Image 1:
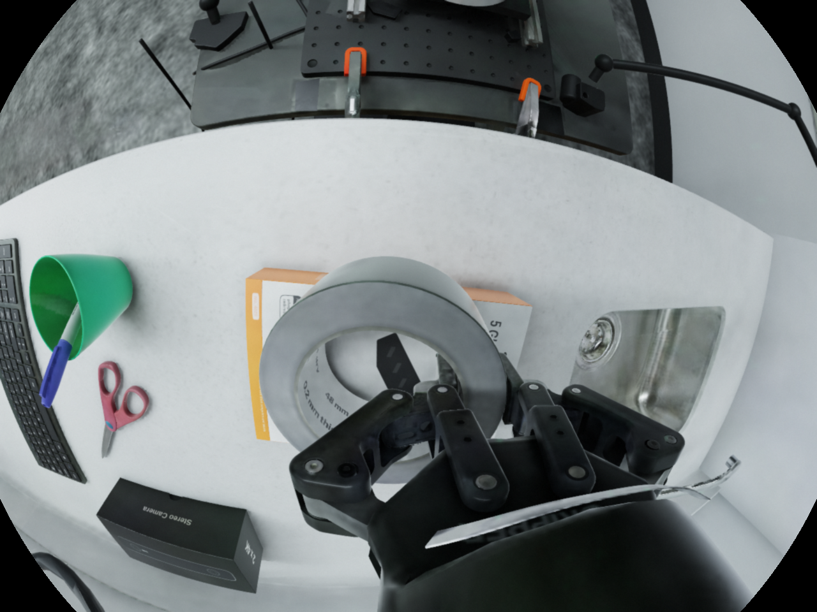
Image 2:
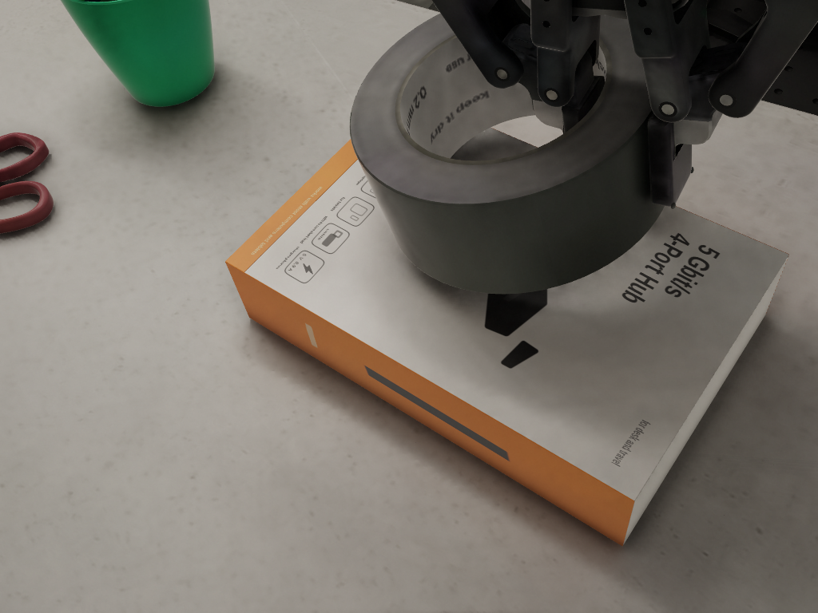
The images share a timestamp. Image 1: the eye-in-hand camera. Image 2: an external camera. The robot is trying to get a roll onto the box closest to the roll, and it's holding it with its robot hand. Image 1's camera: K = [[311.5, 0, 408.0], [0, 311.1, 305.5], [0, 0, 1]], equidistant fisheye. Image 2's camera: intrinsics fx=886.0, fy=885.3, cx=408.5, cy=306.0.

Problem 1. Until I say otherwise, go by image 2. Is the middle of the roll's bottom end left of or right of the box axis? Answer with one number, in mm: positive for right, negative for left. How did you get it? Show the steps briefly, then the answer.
Leading end at (525,179), box at (496,257)
Gap along the axis ≈ 17.6 mm
Pushed straight on, it lands at (525,208)
Its miss has a component of 29.1 px right
Scale that way ≈ 2.42 px/mm
Offset = 29.1 / 2.42 = 12.0 mm
Final answer: 12.0

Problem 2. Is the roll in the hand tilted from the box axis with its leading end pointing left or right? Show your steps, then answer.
Leading end at (525,179)
30 mm back along its center line: (510,125)
If it were straight, that would be at (525,124)
The difference has a component of 15.1 px left
At about 2.65 px/mm, that's 15.1 / 2.65 = 5.7 mm
Its rear end leans asin(5.7 / 30) = 11° that way, so its leading end points right
Final answer: Right

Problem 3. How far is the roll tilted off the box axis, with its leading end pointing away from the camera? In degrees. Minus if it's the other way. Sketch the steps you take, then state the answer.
If it were straight, the roll would be seen about 44° from end-on
It's seen about 46° from end-on
Its rear end leans 46 - 44 = 2° away from the camera, so its leading end points towards the camera
Final answer: -2

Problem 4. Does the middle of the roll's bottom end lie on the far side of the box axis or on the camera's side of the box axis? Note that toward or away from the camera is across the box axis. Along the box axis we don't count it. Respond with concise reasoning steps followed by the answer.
Image 2: leading end at (525,179), box at (496,257)
Image 1: leading end at (387,354), box at (387,381)
Let g be the gap along the axis, d the offset away from image 2's camera, and s the offset to the right in image 2
s ≈ 12.0 mm
In image 2 it looks 31.3 mm out along the axis: 0.62 g + 0.78 d - 0.02 s = 31.3
In image 1 it looks -15.8 mm out along the axis: 0.51 g - 0.82 d - 0.26 s = -15.8
Solving: g = 17.6 mm, d = 26.4 mm
Final answer: Far side

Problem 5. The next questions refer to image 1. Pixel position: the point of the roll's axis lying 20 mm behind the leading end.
(384,372)

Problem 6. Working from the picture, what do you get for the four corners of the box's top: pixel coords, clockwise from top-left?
(244,277), (533,305), (491,446), (256,439)

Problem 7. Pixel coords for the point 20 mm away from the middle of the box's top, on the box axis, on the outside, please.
(390,397)

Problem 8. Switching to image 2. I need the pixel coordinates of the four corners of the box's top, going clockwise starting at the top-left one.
(223,261), (401,88), (791,253), (634,503)

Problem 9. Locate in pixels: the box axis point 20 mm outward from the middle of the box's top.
(495,225)

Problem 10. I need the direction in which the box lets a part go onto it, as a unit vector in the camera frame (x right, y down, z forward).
[0.10, 0.58, 0.81]

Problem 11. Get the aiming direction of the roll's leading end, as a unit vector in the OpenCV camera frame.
[0.29, 0.58, 0.76]

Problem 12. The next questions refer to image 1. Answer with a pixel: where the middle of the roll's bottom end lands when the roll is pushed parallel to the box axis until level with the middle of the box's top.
(385,342)

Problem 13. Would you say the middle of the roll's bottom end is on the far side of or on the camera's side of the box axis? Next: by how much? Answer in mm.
28.7 mm to the camera's side
